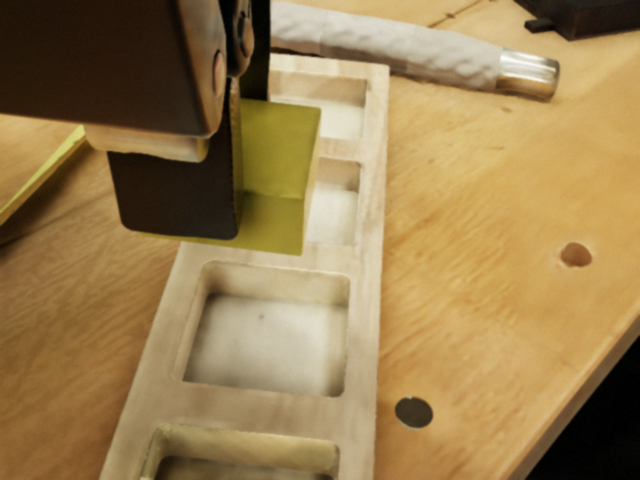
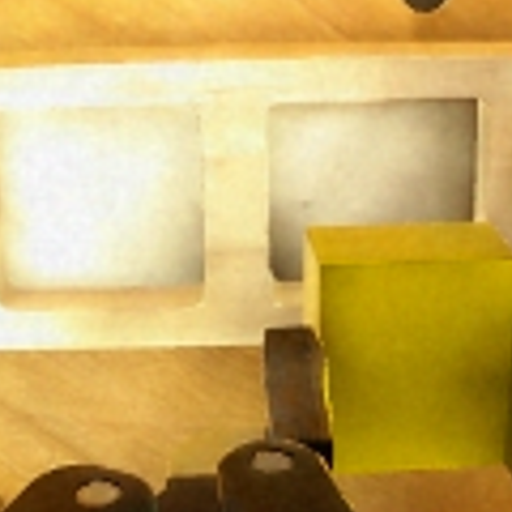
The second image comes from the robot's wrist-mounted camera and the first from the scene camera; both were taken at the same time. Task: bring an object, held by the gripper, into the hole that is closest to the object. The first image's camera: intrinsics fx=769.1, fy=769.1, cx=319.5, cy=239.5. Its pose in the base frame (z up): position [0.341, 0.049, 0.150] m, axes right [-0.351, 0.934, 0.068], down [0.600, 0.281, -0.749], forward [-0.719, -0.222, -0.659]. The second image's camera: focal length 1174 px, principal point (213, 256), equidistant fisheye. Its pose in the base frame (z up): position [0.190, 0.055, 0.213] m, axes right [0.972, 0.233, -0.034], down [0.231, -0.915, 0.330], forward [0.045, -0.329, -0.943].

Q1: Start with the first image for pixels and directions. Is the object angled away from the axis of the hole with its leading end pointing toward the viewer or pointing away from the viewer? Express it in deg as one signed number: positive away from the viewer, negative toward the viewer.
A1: 4
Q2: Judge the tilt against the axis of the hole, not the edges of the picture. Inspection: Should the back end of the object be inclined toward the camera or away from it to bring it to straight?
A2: The back end should be inclined 4° away from the camera.
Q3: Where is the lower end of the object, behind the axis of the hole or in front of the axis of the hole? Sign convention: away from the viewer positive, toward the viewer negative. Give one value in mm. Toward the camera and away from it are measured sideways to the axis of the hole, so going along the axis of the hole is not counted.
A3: 1.7
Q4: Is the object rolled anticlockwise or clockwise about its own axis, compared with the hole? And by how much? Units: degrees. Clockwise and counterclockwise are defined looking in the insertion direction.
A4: 1° clockwise
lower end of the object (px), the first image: (233, 199)
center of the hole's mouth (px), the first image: (267, 323)
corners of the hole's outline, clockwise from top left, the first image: (204, 259), (352, 275), (343, 399), (168, 380)
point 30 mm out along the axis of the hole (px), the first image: (271, 227)
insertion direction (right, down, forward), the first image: [-0.07, 0.75, 0.66]
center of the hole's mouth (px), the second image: (376, 204)
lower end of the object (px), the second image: (396, 325)
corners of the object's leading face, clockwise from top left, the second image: (304, 225), (491, 219), (479, 416), (303, 425)
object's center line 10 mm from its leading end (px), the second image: (409, 351)
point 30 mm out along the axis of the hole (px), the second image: (395, 261)
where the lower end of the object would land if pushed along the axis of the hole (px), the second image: (373, 247)
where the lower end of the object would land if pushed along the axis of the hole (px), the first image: (234, 318)
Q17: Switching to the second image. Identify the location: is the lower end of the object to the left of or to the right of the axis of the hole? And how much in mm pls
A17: 2.8 mm left
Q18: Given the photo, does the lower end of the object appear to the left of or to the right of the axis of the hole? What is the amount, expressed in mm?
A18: 2.8 mm left
